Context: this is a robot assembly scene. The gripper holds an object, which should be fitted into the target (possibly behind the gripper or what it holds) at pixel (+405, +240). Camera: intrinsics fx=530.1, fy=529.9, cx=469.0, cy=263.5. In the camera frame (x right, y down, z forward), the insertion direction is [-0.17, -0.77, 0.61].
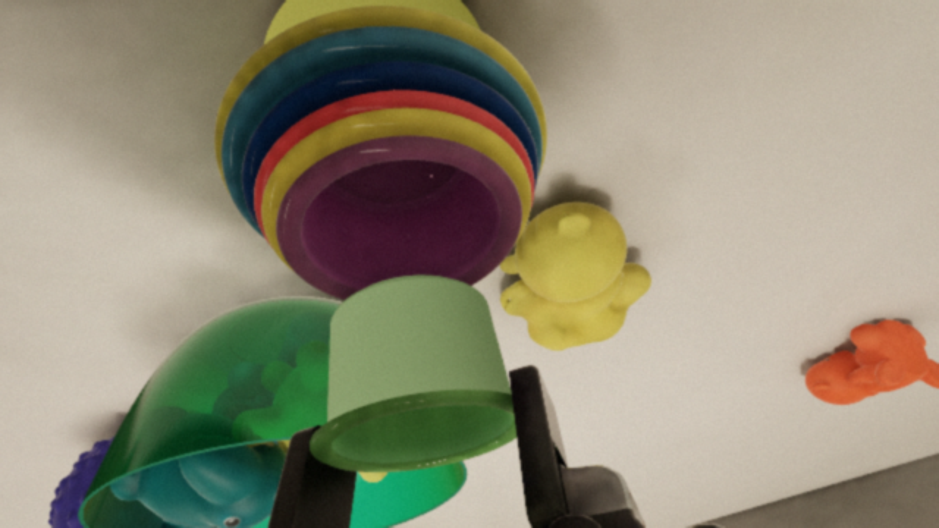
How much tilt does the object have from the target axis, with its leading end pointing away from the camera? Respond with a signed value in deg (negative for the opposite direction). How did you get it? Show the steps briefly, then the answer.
If it were straight, the object would be seen about 57° from end-on
It's seen about 60° from end-on
Its tail end leans 60 - 57 = 3° away from the camera, so its leading end points toward the camera
So: -3
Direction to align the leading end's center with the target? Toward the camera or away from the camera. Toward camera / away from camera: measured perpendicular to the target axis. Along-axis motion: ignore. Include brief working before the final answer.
Leading end at (410, 313), target at (405, 240)
Gap along the axis ≈ 1.6 mm
Pushed straight in, it lands at (410, 309)
Its miss has a component of 68.5 px away from the camera
Scale that way ≈ 2.27 px/mm
Offset = 68.5 / 2.27 = 30.2 mm
So: Toward
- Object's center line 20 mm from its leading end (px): (418, 378)
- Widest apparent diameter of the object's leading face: 150 px
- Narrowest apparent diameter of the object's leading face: 75 px
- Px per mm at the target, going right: 4.1
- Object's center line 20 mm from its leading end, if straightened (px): (418, 376)
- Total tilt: 4°
